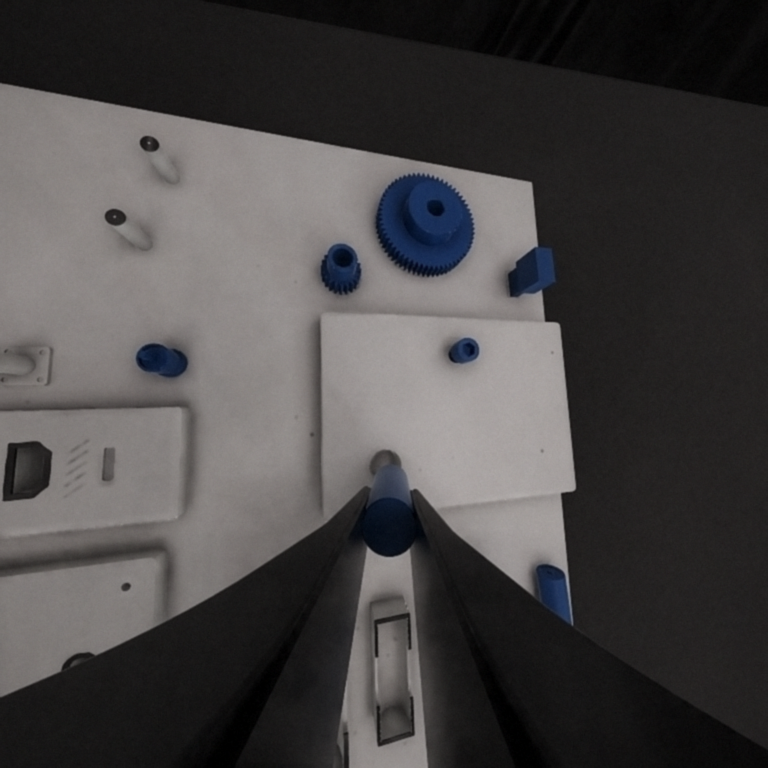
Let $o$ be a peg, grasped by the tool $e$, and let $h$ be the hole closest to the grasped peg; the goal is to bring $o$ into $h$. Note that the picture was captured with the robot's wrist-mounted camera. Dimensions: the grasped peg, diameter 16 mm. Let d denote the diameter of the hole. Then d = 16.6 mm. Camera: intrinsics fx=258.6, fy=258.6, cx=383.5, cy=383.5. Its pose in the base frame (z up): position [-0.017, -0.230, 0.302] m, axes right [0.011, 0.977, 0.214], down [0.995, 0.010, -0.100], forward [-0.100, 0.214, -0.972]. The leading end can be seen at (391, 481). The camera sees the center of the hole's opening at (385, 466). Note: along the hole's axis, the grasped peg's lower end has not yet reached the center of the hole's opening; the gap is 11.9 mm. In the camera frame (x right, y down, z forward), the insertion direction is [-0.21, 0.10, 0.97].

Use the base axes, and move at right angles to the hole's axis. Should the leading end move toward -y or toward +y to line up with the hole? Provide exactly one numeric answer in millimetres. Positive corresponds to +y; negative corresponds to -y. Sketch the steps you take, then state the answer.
Move to the right ≈ 0.1 mm, along [0.01, 1.00, 0.00]
Move toward the bottom of the picture ≈ -4.5 mm, along [1.00, -0.01, 0.00]
y: 0.1 × 1.0 + -4.5 × -0.01 = 0.1 mm
So: 0.1

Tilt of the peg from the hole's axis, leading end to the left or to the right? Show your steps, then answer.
Leading end at (391, 481)
30 mm back along its center line: (390, 503)
If it were straight, that would be at (411, 503)
The difference has a component of 20.4 px to the left
At about 2.7 px/mm, that's 20.4 / 2.7 = 7.6 mm
Its back end leans asin(7.6 / 30) = 15° that way, so its leading end points to the right
So: Right

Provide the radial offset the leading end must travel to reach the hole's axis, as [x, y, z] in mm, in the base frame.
[-4.5, 0.2, 0.0]

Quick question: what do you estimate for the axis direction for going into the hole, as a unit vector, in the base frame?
[0.00, 0.00, -1.00]

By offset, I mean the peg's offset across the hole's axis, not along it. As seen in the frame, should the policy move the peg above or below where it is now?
Above
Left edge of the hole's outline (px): (369, 467)
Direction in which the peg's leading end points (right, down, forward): [0.04, 0.11, 0.99]
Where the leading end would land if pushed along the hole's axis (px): (385, 475)
